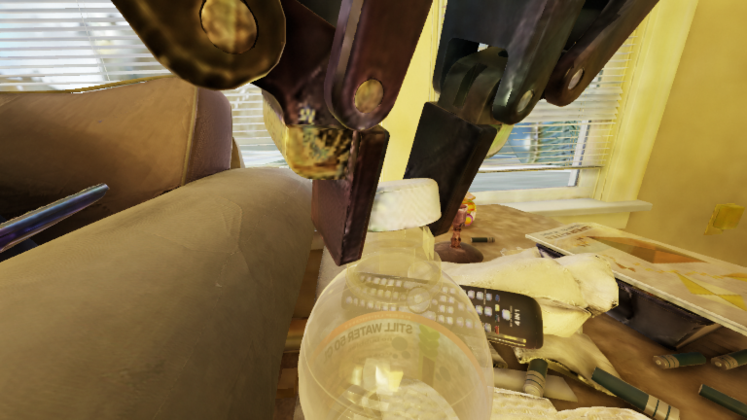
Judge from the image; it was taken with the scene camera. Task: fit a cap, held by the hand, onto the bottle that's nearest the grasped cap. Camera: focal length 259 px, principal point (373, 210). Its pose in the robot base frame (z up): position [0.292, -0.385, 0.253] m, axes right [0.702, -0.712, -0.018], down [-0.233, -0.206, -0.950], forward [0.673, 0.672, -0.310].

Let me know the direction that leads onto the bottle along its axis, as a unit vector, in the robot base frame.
[0.00, 0.00, -1.00]
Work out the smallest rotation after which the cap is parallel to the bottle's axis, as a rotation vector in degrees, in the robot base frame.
[10, -2, 0]
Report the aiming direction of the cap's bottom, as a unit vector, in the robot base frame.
[-0.04, -0.18, -0.98]
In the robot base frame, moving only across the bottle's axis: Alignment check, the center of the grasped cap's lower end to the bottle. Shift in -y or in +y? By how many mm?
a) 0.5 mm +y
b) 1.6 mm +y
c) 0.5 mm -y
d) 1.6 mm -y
d
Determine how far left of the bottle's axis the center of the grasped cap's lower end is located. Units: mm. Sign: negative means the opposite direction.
0.8
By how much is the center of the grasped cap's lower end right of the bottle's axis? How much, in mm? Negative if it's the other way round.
-0.8
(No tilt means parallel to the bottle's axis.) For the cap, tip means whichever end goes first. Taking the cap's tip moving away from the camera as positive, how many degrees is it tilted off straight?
-9°
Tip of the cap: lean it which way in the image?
Left
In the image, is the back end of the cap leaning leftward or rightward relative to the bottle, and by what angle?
Leftward, 6°
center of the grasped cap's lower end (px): (391, 219)
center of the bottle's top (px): (394, 232)
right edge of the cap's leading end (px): (440, 214)
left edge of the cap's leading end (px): (343, 224)
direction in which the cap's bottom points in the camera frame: [0.12, 0.98, 0.16]
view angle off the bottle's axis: 67°
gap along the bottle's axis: 3.6 mm
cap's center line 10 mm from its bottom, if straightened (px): (391, 187)
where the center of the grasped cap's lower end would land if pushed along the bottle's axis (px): (391, 230)
